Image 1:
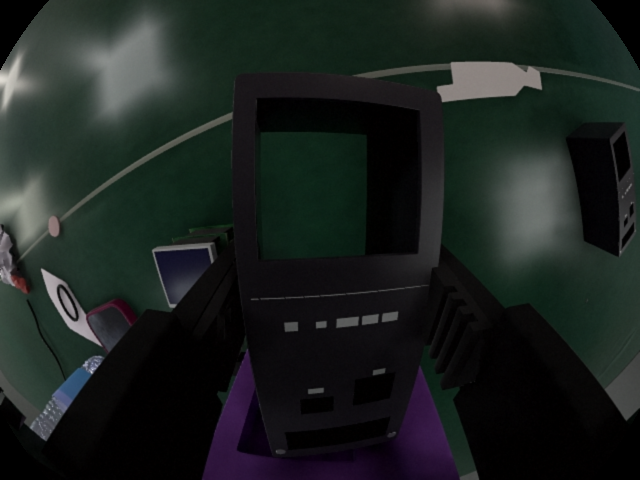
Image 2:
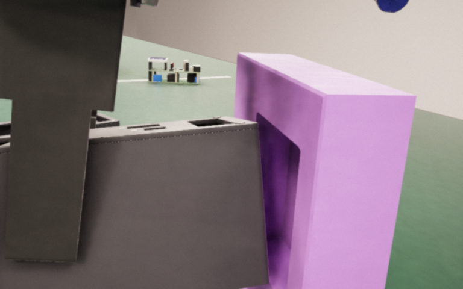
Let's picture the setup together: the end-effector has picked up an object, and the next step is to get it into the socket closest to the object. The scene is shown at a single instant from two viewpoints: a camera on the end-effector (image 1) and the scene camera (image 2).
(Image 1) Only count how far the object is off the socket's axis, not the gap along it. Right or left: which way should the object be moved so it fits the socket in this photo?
left
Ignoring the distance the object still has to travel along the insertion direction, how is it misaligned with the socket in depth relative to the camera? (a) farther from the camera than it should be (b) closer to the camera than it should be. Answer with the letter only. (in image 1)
b
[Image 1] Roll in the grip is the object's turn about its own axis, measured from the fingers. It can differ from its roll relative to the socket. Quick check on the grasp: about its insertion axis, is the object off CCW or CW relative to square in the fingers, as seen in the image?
CCW
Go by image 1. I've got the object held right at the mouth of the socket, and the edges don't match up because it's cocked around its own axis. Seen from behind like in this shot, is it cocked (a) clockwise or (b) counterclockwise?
b
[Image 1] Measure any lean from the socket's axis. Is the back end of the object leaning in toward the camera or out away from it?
away
